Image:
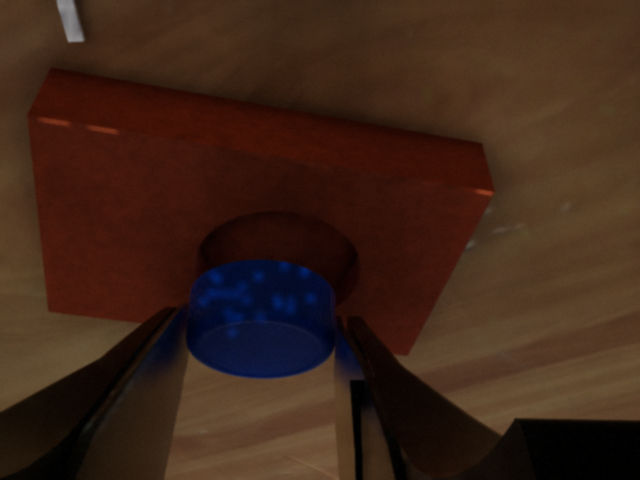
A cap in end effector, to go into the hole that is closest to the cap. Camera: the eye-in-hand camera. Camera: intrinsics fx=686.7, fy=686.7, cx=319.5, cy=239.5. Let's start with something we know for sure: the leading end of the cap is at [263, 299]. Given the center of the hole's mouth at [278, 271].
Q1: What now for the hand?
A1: Tilt the cap's tail end 8.7° toward the camera, pivoting on its leading end. Shift the cap 3 mm right. Then slide it straight in.
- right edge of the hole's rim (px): [360, 275]
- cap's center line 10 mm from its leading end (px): [261, 341]
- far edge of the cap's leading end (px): [261, 332]
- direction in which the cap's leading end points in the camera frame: [-0.01, -0.81, 0.58]

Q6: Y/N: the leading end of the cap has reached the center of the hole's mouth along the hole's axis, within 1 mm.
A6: no
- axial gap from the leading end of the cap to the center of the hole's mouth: 8 mm
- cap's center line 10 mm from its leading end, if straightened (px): [260, 337]
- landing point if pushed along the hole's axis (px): [265, 269]
